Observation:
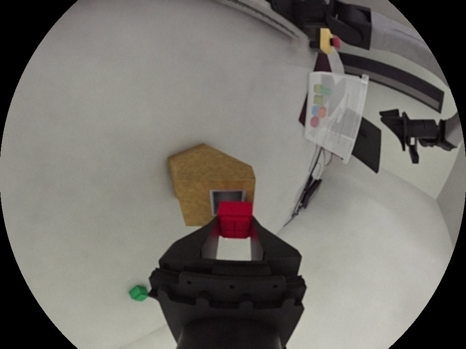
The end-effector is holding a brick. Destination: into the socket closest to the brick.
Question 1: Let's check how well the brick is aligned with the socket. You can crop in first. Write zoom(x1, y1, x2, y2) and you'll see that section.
zoom(180, 170, 280, 270)
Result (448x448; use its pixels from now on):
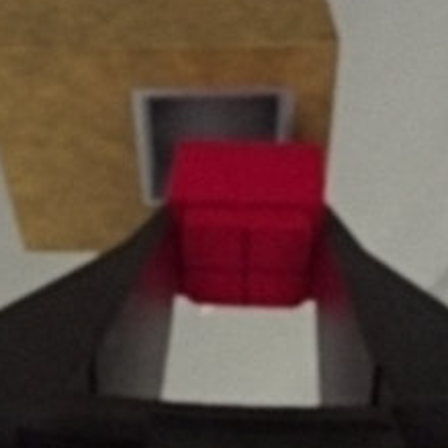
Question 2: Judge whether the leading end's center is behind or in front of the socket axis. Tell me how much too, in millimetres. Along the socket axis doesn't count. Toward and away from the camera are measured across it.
behind, 6.1 mm
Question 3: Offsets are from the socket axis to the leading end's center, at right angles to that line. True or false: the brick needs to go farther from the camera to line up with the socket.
False
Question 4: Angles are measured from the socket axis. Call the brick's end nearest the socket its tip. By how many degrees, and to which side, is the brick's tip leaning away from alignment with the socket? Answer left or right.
5.5 degrees, right
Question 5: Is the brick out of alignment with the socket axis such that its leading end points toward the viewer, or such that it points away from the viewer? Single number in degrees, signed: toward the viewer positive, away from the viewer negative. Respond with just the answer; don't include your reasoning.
-2.1
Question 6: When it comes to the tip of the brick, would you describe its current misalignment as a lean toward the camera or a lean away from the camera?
Away
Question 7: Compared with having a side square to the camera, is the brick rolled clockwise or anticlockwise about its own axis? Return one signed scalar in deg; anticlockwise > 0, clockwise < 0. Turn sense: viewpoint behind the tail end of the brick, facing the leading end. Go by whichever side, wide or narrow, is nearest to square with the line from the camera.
2.4
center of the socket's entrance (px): (214, 150)
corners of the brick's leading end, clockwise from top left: (179, 139), (322, 143), (314, 243), (185, 238)
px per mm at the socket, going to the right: 4.2
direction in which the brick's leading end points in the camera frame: [0.06, -0.48, 0.88]
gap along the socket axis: 9.5 mm
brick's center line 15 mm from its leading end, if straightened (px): (254, 241)
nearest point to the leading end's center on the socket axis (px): (215, 177)
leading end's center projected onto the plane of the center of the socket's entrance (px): (248, 167)
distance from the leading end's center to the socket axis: 10.0 mm
